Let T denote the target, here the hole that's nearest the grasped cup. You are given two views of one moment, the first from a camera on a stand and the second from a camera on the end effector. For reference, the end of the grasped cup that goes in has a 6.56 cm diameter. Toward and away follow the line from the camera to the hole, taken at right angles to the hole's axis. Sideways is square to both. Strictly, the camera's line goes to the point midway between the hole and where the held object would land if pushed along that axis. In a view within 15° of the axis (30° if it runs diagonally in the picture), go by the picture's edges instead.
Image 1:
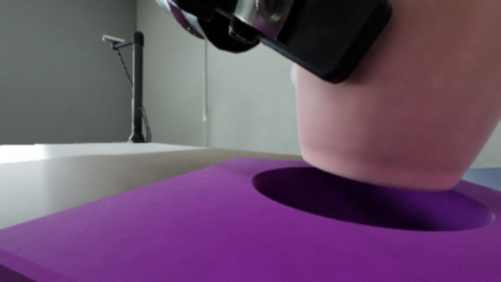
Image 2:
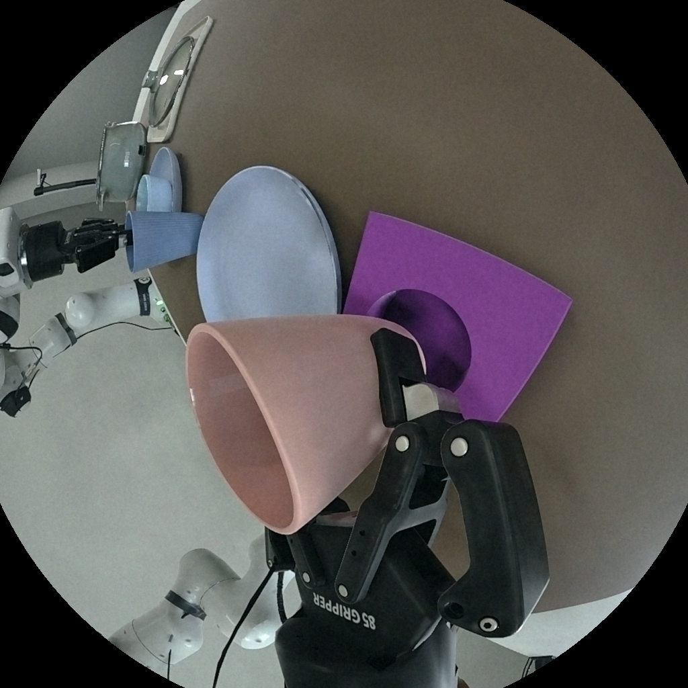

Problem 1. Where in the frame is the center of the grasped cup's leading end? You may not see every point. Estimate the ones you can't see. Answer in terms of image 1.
[364, 167]
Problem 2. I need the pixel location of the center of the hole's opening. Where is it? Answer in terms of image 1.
[343, 183]
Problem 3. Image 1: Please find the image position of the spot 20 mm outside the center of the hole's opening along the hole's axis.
[345, 130]
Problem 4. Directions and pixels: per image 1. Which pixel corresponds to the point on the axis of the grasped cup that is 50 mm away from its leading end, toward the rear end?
[387, 45]
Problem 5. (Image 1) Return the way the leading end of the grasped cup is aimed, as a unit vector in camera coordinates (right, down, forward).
[-0.09, 0.99, 0.14]
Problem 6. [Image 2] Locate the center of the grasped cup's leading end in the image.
[385, 364]
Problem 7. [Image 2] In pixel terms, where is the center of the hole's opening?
[411, 349]
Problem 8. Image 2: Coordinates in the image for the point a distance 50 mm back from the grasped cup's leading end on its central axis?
[327, 392]
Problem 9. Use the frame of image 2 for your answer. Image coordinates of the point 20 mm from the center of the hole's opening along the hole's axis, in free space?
[396, 362]
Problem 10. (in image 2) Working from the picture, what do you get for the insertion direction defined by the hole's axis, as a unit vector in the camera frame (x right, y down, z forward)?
[0.59, -0.30, 0.75]
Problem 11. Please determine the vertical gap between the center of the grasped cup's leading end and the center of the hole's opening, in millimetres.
4.3 mm
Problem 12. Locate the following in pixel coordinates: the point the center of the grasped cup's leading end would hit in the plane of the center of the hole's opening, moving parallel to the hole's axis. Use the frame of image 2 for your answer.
[388, 362]
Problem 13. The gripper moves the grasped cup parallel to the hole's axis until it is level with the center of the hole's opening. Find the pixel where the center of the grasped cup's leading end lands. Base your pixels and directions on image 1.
[364, 177]
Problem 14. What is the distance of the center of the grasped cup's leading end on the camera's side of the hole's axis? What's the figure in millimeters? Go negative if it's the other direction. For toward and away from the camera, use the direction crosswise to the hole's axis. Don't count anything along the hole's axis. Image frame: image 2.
-17.9
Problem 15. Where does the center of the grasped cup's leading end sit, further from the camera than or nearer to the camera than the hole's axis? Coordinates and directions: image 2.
further
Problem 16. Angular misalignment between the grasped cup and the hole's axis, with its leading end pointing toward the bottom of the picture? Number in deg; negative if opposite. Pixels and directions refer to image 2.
7
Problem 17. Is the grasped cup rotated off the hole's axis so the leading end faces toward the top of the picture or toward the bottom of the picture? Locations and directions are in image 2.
down
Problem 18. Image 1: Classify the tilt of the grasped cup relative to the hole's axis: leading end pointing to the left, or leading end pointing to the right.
left
